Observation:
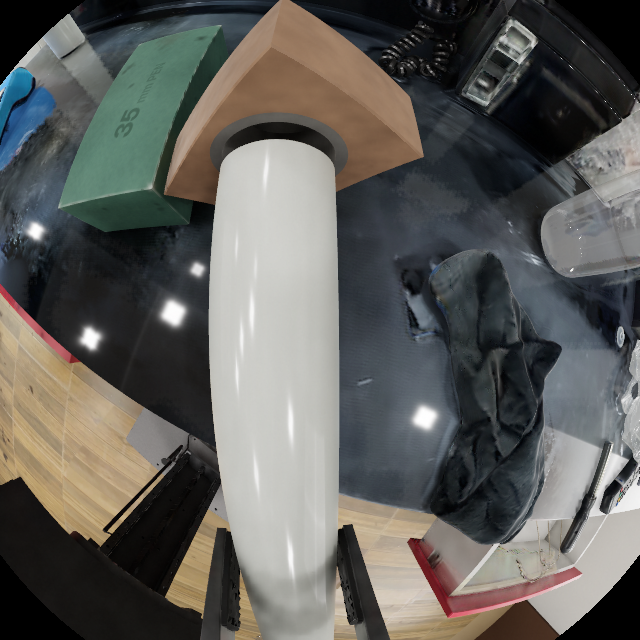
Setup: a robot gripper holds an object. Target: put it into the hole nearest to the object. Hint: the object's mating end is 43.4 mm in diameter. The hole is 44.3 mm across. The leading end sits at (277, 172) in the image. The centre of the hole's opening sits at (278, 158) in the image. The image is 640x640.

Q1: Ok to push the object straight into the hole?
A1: Yes. It's lined up and straight, so slide it straight in.
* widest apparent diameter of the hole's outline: 114 px
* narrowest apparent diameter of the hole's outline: 64 px
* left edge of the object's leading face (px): (221, 172)
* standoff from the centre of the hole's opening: 6.3 mm
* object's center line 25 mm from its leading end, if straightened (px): (274, 231)
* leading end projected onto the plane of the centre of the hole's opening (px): (278, 159)
